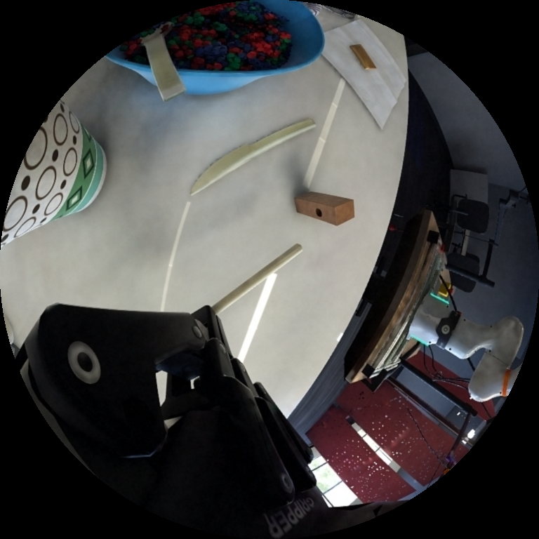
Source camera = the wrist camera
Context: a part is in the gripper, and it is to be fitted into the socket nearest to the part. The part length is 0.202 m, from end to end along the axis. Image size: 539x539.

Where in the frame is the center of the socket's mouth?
[318, 212]

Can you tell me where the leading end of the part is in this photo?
[299, 246]

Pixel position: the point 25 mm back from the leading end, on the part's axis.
[275, 265]

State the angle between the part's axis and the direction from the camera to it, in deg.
60

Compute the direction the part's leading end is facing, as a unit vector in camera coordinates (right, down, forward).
[0.75, -0.57, 0.32]

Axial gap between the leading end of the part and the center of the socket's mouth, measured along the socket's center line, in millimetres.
32.3 mm

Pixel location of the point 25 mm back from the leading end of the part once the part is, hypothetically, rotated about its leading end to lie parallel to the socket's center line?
[271, 261]

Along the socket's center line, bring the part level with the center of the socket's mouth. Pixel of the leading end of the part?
[330, 231]

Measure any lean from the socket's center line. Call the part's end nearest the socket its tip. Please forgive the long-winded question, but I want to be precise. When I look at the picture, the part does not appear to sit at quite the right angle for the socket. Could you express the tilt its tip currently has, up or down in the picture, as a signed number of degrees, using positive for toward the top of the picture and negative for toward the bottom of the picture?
+8°

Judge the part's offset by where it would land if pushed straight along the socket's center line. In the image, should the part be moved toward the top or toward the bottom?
Top

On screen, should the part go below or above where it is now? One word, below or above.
above

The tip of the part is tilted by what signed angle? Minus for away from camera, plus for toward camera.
-4°
